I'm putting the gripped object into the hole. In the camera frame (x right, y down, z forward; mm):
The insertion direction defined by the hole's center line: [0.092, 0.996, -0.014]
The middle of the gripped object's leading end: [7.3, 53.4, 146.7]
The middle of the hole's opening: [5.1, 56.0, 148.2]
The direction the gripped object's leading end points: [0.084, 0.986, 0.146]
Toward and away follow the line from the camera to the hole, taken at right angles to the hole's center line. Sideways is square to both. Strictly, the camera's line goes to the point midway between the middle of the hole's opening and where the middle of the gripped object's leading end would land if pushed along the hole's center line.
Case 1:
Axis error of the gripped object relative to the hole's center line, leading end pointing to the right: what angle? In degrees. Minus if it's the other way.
0
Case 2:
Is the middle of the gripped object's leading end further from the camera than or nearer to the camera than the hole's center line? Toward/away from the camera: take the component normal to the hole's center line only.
nearer
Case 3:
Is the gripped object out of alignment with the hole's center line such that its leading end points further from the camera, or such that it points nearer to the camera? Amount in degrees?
further, 9°
